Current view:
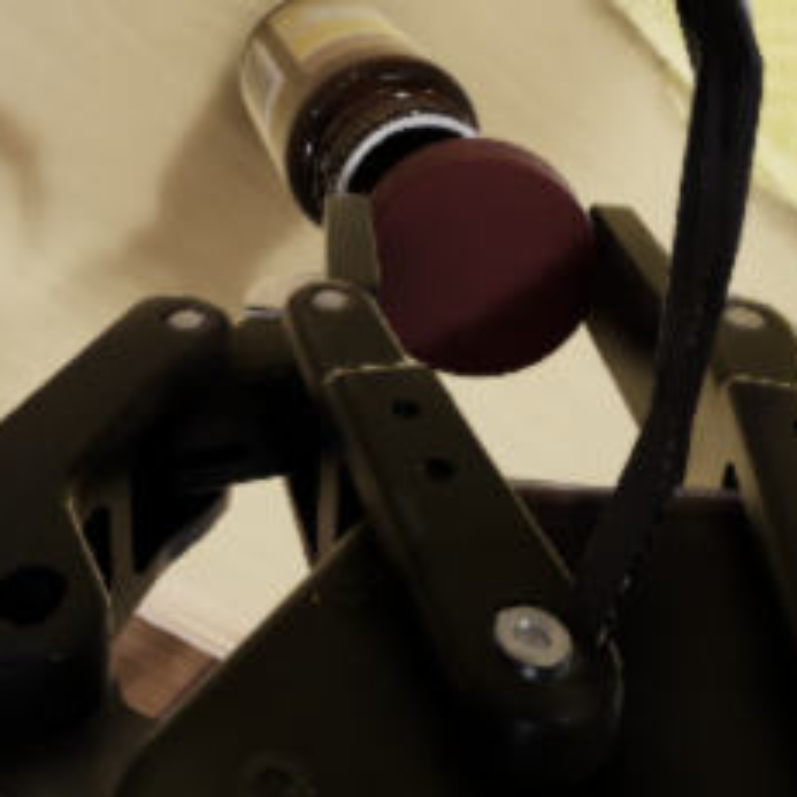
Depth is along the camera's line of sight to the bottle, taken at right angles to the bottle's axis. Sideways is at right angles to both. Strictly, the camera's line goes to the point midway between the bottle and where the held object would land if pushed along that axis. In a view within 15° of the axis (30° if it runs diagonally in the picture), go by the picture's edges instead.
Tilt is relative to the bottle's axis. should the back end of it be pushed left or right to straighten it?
right
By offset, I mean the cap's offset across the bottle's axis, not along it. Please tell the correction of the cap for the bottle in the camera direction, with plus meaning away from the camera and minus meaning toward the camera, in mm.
+2.5 mm
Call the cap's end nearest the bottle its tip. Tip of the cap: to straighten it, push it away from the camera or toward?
Toward
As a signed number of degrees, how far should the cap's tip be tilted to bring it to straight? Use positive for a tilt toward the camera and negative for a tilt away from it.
+12°
